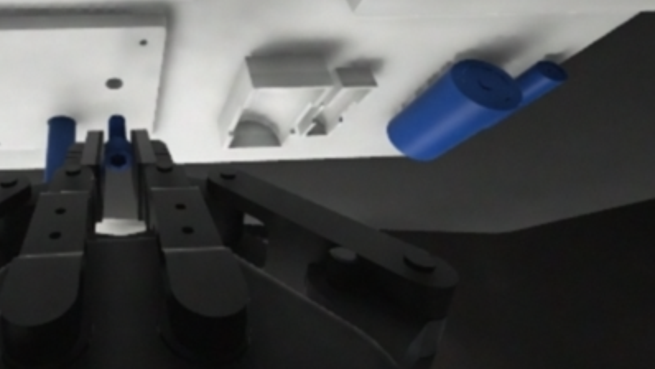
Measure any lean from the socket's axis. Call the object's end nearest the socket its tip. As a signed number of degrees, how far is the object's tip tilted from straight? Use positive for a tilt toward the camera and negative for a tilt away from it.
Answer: -23°
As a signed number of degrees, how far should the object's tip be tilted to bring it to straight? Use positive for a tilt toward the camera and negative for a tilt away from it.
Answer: +23°
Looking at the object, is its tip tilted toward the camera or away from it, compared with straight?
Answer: away
